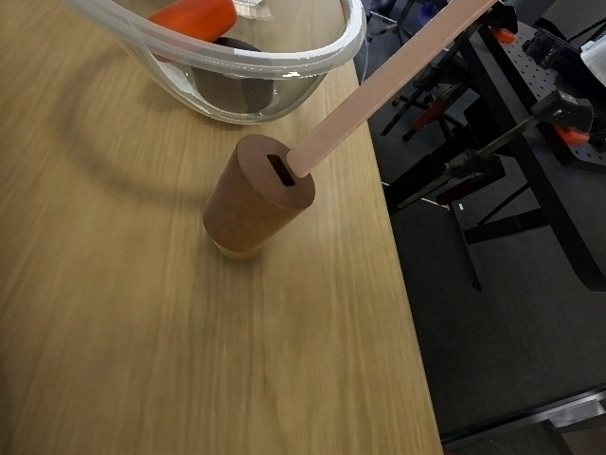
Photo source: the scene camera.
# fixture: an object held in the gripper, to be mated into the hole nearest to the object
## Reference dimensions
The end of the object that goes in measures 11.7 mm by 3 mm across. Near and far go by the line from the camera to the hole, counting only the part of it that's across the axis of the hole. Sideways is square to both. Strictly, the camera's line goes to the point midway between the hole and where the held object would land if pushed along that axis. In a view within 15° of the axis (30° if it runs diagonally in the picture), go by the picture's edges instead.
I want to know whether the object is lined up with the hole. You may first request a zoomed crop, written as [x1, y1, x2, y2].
[250, 90, 410, 250]
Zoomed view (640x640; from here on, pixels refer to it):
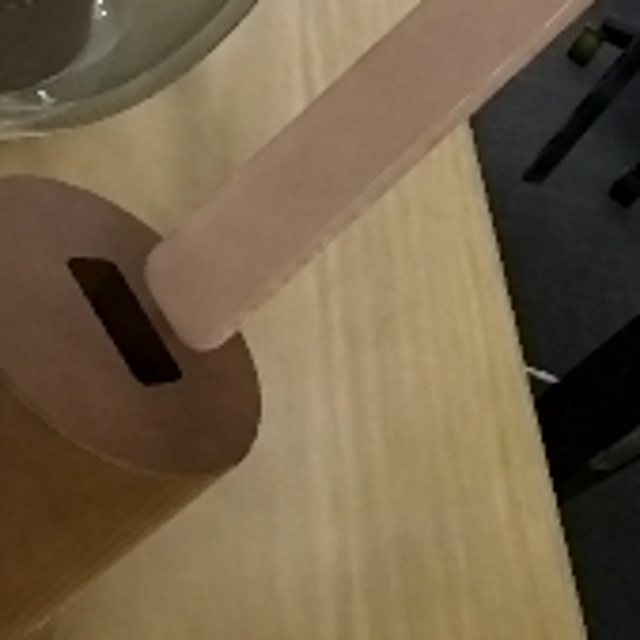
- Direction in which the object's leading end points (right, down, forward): [-0.71, 0.47, 0.52]
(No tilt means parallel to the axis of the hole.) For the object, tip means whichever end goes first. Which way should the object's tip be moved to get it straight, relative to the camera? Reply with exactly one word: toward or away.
away
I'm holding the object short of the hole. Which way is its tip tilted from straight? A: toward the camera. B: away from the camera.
A
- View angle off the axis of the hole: 56°
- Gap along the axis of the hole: 0.38 cm
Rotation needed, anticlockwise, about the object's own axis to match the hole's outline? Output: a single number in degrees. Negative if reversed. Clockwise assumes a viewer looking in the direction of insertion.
-2
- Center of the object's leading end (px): x=168, y=314
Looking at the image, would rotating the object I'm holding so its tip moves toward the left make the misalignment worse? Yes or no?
Yes
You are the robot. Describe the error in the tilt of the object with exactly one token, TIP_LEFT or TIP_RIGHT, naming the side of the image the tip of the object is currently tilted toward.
TIP_LEFT
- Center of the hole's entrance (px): x=125, y=320
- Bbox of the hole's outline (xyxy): [61, 257, 186, 387]
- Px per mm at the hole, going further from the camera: 5.3
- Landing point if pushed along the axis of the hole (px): x=148, y=337
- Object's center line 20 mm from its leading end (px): x=320, y=174
